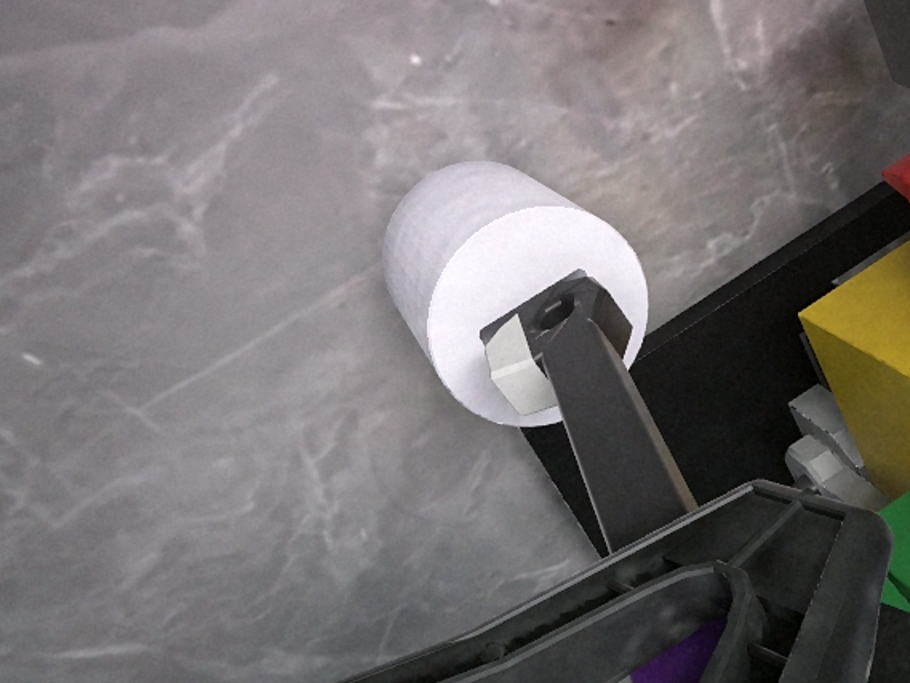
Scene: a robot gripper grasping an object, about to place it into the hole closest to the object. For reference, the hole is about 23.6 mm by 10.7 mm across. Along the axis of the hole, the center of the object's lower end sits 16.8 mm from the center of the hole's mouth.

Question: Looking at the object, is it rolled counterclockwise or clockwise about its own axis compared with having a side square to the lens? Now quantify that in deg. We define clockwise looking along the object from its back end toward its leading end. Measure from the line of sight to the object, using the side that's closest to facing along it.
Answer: 13 degrees counterclockwise

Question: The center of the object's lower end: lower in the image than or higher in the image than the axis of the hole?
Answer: Higher

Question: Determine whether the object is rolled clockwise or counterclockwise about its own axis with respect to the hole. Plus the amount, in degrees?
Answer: 7 degrees counterclockwise

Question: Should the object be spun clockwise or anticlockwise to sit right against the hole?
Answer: clockwise

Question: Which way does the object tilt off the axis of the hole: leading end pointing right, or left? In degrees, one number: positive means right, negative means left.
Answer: +9

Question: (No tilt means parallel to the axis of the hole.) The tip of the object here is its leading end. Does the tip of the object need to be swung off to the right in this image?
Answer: No.

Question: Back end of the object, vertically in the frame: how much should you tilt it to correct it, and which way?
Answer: 5°, up

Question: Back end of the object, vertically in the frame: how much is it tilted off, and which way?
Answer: 5°, down

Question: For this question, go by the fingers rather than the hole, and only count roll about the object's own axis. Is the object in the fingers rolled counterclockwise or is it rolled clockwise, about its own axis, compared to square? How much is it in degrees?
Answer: 6 degrees counterclockwise
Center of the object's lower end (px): (550, 319)
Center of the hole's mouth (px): (542, 321)
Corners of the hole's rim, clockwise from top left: (476, 332), (582, 265), (605, 310), (502, 375)
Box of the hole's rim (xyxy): [476, 265, 605, 375]
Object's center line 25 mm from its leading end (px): (578, 388)
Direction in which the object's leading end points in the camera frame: [-0.10, -0.41, 0.91]
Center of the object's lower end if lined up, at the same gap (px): (572, 351)
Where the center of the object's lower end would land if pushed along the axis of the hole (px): (521, 290)
